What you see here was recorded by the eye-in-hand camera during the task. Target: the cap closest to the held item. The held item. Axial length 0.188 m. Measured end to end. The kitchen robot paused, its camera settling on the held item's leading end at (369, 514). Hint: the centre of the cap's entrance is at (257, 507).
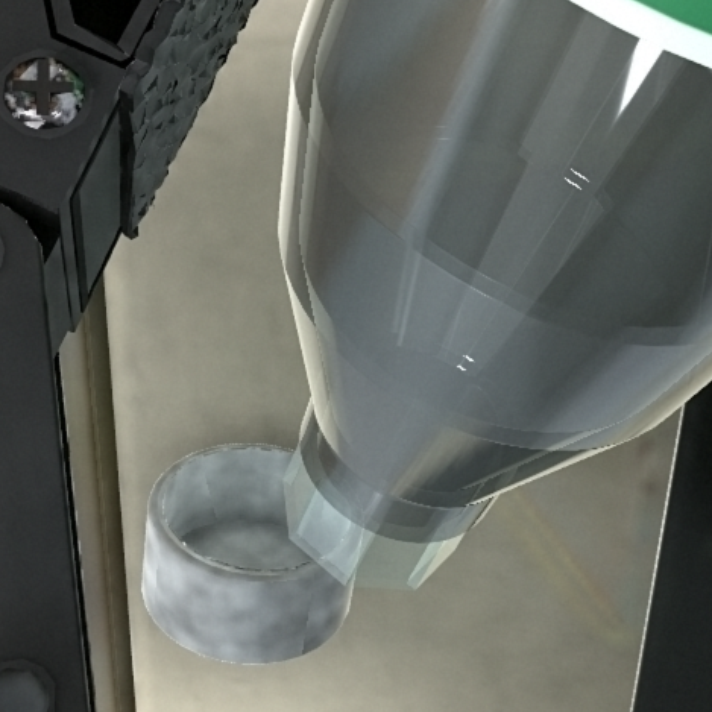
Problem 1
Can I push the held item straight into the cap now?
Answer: Not yet. Tilt the held item's rear end 10.5° left and 12.1° away from the camera, pivoting on its leading end. Move the held item 14 mm left and 6 mm away from the camera. Then push it straight in.
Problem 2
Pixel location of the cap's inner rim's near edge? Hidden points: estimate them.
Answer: (244, 570)
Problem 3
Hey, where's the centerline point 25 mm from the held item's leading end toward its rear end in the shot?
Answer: (433, 390)
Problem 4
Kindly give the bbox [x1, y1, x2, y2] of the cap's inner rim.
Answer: [163, 449, 351, 571]
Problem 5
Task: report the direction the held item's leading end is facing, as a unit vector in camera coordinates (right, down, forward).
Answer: [-0.32, 0.66, 0.67]
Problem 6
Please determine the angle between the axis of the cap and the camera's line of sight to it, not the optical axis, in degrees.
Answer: 50.3
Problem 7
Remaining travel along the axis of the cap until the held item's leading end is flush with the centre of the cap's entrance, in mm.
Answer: 7 mm
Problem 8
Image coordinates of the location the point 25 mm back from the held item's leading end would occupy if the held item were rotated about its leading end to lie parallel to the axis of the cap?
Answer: (398, 353)
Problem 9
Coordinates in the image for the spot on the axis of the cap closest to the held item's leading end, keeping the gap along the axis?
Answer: (263, 467)
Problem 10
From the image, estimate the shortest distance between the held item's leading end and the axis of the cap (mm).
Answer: 16
